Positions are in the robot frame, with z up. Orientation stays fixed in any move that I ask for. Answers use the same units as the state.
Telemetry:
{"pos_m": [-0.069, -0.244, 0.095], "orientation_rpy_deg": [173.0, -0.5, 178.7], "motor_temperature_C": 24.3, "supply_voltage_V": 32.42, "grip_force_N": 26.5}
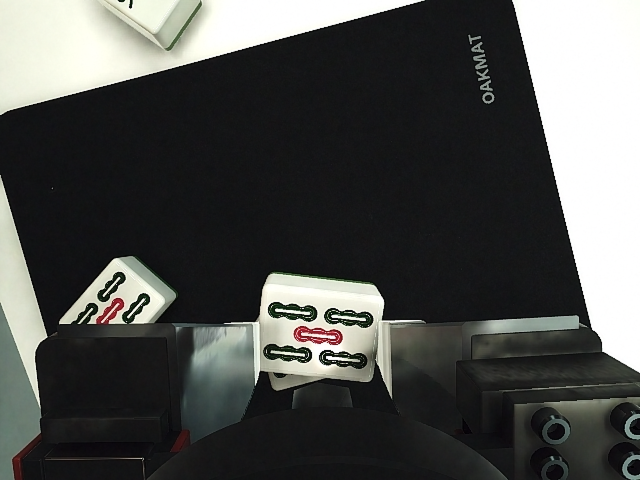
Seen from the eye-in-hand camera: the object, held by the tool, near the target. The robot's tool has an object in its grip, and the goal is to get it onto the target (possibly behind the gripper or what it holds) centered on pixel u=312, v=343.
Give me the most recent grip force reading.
26.5 N

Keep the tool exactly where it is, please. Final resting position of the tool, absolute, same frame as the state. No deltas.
[-0.069, -0.244, 0.095]
